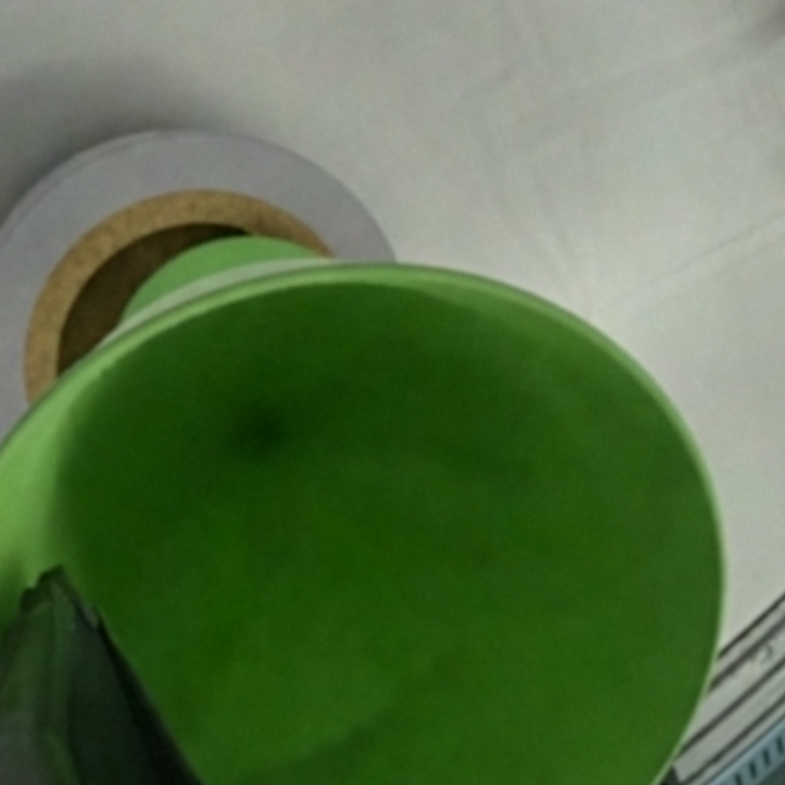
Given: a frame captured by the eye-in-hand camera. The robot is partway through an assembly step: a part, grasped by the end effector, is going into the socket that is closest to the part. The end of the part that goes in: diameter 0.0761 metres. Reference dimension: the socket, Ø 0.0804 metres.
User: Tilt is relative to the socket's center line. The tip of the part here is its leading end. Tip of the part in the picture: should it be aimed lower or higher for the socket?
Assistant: higher
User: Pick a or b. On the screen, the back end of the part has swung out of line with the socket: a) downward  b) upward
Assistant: b
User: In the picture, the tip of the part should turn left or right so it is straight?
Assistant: left
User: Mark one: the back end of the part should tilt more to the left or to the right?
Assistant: right
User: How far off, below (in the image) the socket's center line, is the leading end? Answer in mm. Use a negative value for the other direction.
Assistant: 1.4
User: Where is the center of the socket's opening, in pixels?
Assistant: [200, 365]
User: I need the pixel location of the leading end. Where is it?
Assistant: [249, 376]
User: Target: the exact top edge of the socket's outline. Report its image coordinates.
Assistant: [200, 221]
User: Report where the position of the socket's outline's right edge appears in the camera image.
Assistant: [336, 356]
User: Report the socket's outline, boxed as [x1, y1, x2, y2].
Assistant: [55, 222, 336, 498]
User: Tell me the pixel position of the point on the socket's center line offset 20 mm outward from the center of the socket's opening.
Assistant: [216, 384]
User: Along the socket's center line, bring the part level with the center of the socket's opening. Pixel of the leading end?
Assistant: [240, 367]
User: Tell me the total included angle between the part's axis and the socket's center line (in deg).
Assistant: 12 degrees
